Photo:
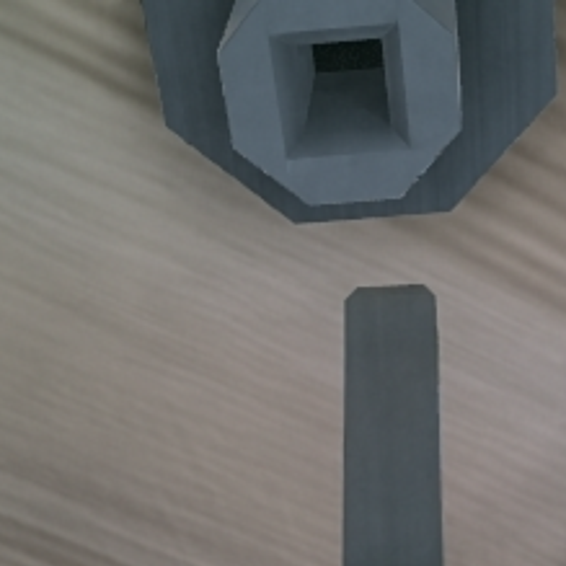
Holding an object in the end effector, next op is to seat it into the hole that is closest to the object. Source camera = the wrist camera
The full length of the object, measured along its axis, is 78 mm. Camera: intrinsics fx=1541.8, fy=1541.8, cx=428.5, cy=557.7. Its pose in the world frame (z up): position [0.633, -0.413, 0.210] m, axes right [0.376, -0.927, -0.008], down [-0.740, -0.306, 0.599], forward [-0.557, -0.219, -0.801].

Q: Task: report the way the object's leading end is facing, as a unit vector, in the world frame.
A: [0.36, 0.18, -0.92]

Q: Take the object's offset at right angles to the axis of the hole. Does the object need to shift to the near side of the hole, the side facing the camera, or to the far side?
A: near

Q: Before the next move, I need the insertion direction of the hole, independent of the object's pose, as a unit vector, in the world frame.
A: [0.00, 0.00, -1.00]

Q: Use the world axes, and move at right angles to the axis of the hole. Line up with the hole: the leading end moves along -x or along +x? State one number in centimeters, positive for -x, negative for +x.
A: -0.3

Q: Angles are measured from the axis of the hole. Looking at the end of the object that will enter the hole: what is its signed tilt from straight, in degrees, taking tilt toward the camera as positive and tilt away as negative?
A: 23°

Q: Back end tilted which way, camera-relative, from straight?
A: Away from the camera.

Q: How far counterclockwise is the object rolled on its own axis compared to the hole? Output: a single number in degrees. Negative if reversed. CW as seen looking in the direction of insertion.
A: -2

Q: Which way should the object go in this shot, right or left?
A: It should go left.

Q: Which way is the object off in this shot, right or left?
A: It's off to the right.

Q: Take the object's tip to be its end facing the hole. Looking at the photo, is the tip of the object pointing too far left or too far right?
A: It's pointing too far left.

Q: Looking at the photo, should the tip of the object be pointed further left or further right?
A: It should be pointed further right.

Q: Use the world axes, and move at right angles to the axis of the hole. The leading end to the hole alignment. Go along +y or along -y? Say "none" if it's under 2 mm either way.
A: +y
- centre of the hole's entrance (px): (340, 93)
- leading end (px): (392, 306)
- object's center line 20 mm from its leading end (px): (394, 505)
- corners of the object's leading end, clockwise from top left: (346, 280), (432, 276), (436, 330), (354, 334)
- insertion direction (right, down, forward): [0.01, -0.60, 0.80]
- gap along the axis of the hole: 3.6 cm
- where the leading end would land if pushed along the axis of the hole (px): (401, 142)
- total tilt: 23°
